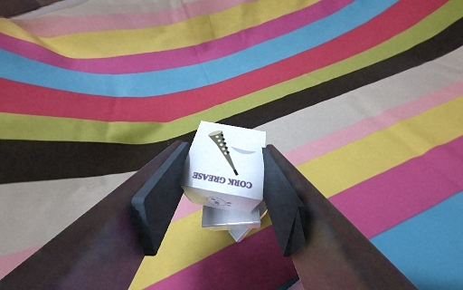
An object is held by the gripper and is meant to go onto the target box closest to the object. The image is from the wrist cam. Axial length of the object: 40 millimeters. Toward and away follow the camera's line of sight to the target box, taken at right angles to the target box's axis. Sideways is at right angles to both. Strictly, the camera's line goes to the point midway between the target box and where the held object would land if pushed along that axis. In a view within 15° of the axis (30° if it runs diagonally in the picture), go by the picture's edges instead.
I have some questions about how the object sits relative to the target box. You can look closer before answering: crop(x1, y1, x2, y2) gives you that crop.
crop(160, 100, 310, 250)
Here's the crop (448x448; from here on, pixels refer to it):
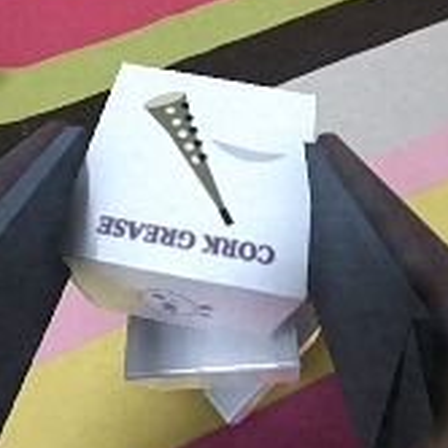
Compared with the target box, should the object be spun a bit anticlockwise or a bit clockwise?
anticlockwise
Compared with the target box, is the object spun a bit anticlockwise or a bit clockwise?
clockwise
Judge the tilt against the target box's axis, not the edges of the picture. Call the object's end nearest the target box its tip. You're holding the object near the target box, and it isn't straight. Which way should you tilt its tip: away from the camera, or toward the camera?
toward
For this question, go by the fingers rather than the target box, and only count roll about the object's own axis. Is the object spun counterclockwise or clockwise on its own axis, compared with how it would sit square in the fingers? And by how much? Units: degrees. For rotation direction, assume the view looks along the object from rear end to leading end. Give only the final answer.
clockwise, 9 degrees
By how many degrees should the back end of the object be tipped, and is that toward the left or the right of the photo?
10°, toward the left.
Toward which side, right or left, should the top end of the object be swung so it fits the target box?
left
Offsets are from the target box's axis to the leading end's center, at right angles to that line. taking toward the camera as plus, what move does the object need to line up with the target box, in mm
+6.7 mm
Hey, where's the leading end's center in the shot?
(194, 241)
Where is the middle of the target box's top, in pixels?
(206, 271)
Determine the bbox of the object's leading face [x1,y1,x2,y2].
[92, 161, 278, 342]
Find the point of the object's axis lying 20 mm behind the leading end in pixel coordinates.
(197, 207)
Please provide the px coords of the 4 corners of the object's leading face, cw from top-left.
(139, 161), (278, 187), (264, 342), (92, 307)
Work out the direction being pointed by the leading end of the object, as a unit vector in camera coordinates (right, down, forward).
[-0.06, 0.57, 0.82]
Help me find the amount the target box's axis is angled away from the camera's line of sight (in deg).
19 degrees
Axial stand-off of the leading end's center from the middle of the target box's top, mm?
4.3 mm
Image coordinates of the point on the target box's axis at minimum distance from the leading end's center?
(203, 266)
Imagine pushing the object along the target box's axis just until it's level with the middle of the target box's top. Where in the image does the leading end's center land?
(197, 247)
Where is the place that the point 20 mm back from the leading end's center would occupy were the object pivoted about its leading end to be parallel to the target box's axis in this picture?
(178, 207)
